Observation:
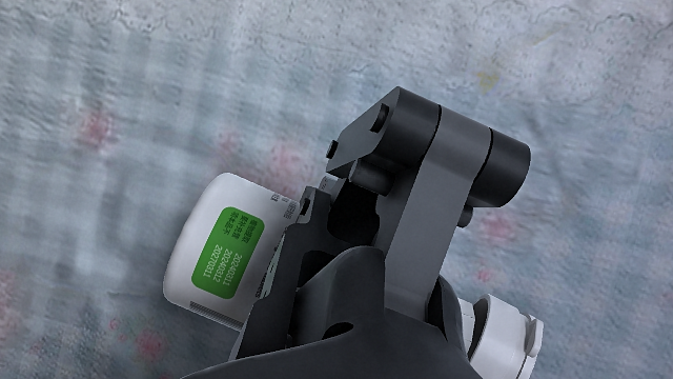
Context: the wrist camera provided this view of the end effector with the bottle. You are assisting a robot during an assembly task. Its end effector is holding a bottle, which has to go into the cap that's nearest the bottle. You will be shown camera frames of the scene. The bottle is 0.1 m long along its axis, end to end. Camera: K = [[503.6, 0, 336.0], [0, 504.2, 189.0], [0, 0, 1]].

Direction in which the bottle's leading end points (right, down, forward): [0.91, 0.40, 0.04]
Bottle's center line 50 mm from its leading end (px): [324, 288]
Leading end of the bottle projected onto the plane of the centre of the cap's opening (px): [460, 348]
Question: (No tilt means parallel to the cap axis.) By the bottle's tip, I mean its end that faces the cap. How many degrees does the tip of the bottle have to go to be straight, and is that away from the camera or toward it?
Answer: 8°, toward the camera
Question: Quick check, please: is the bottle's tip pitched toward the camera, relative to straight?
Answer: No
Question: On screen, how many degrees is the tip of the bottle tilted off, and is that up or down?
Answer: 4°, up
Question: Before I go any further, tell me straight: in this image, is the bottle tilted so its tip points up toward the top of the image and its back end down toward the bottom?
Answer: Yes
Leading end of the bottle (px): [452, 343]
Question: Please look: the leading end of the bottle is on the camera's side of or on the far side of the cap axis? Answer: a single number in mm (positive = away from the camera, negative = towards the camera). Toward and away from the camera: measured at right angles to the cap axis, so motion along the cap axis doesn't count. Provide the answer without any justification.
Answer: 1
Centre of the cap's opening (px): [464, 341]
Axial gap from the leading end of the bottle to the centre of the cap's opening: 3 mm
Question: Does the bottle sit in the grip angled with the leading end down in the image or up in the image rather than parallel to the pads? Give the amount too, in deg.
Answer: 0 degrees
